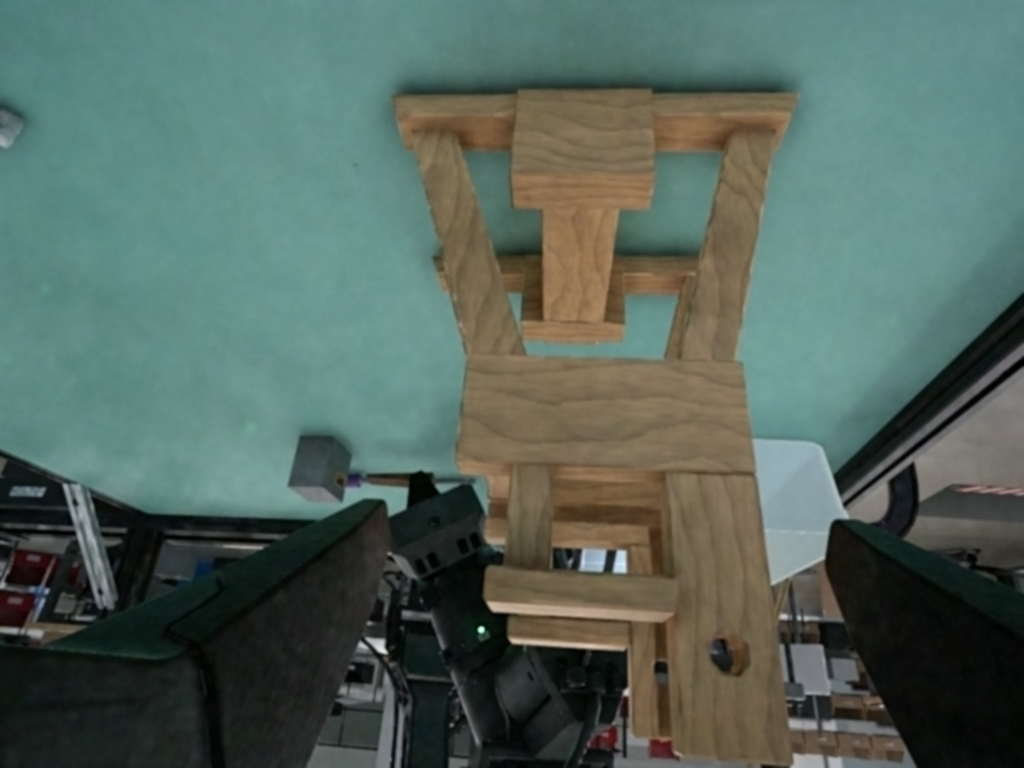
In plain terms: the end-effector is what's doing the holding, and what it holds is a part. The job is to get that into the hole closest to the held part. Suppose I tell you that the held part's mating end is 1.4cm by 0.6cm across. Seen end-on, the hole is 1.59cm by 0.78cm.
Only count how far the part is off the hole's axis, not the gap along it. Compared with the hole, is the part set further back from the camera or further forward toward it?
Further back

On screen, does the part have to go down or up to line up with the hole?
Down

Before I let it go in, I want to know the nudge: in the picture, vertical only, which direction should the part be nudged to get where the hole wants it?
Down

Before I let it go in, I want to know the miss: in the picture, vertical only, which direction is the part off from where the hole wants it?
Up
